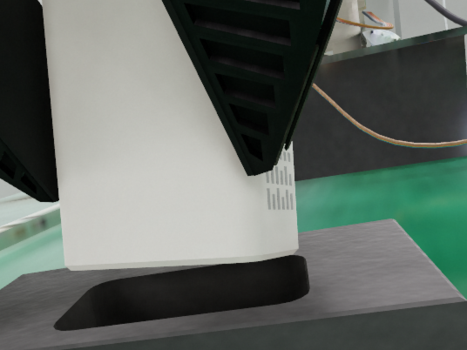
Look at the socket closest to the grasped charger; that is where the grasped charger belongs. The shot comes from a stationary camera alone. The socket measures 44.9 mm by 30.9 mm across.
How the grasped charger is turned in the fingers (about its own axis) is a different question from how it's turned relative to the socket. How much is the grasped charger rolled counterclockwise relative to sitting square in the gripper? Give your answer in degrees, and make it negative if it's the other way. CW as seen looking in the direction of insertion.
6

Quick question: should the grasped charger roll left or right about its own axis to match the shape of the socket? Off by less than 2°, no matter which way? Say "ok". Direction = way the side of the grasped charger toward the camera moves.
Right

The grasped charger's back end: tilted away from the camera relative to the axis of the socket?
Yes

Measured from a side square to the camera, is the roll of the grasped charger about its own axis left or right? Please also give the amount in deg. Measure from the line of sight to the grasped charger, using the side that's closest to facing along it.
27° left

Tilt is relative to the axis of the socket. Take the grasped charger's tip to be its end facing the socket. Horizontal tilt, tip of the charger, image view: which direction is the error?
Left

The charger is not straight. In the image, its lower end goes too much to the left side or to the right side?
left

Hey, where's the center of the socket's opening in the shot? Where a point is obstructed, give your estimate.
(185, 289)

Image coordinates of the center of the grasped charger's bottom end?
(182, 263)

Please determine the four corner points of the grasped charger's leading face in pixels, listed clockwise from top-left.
(55, 273), (128, 263), (305, 253), (258, 263)

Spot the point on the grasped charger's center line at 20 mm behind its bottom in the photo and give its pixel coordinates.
(174, 153)

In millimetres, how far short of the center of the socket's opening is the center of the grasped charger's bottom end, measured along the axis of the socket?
5 mm

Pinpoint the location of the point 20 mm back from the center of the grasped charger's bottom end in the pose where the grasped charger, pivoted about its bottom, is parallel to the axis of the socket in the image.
(160, 154)

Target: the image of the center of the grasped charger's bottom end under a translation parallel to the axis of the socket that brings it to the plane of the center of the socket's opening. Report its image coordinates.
(187, 289)
